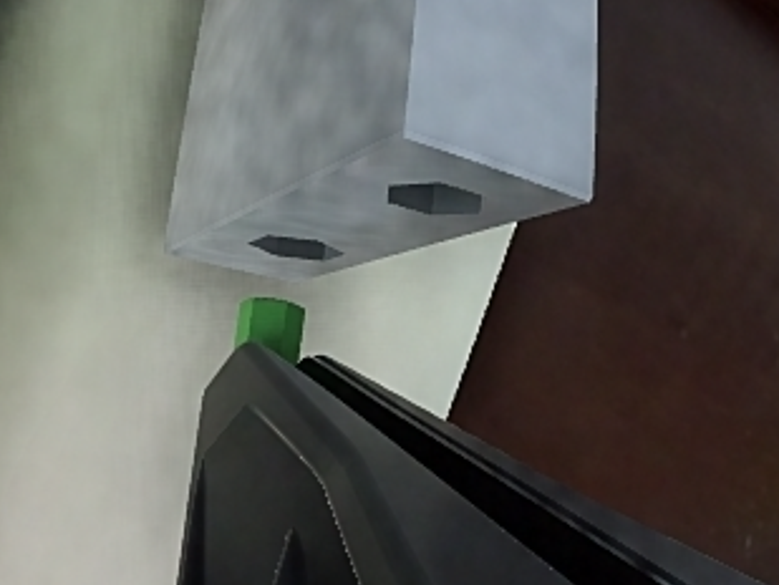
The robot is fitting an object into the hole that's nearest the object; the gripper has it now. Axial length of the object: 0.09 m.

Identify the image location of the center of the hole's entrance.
(296, 248)
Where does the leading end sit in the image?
(273, 303)
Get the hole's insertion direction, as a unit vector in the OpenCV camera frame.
[0.13, -0.99, 0.09]
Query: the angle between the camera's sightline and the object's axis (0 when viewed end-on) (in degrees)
79 degrees
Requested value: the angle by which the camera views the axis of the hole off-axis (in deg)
76 degrees
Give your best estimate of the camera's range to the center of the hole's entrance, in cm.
10.8 cm
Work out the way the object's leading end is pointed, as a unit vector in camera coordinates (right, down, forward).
[0.13, -0.98, 0.12]
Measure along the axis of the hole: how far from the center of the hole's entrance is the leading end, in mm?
6.1 mm
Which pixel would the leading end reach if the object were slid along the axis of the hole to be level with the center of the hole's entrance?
(279, 253)
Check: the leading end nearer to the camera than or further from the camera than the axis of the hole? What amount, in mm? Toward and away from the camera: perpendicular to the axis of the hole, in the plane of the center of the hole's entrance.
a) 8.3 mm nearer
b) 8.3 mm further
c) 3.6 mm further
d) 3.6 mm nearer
c
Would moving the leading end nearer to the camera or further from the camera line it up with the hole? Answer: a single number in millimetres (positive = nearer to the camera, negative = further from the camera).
3.6
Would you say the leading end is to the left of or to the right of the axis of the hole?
left
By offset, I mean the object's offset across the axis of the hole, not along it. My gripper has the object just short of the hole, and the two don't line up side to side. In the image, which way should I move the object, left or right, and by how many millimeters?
Right, 1.9 mm
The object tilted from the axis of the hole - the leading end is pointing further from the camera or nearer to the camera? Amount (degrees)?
further, 1 degree
